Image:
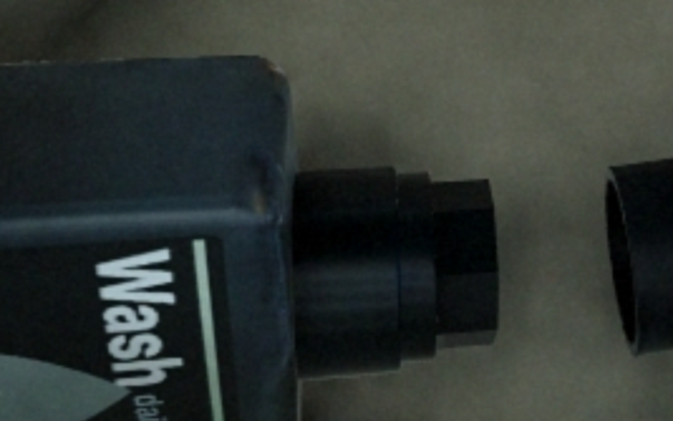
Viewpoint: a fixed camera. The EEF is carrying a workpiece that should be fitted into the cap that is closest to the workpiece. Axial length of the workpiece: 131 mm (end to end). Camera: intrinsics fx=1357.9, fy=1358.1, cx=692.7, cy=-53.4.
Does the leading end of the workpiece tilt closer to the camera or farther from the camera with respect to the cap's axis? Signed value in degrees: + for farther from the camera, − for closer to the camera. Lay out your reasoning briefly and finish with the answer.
If it were straight, the workpiece would be seen about 88° from end-on
It's seen about 85° from end-on
Its tail end leans 88 - 85 = 3° closer to the camera, so its leading end points farther from the camera
Answer: 3

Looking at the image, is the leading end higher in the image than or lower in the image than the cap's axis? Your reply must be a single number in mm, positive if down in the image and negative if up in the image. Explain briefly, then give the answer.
Leading end at (490, 261), cap at (620, 261)
Gap along the axis ≈ 20.7 mm
Pushed straight in, it lands at (622, 240)
Its miss has a component of 19.7 px up in the image
Scale that way ≈ 6.37 px/mm
Offset = 19.7 / 6.37 = 3.1 mm
Answer: -3.1

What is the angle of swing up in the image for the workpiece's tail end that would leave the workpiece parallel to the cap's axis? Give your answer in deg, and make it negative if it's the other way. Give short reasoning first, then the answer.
Leading end at (490, 261)
50 mm back along its center line: (148, 286)
If it were straight, that would be at (152, 313)
The difference has a component of 27.0 px up in the image
At about 6.93 px/mm, that's 27.0 / 6.93 = 3.9 mm
Its tail end leans asin(3.9 / 50) = 4° that way, so its leading end points down in the image
Answer: -4

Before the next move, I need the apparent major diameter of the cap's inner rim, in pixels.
167 px

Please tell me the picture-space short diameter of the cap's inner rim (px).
19 px

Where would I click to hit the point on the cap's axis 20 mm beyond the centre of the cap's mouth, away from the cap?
(496, 280)

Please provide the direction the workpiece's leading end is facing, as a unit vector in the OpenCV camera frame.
[0.97, -0.02, 0.23]
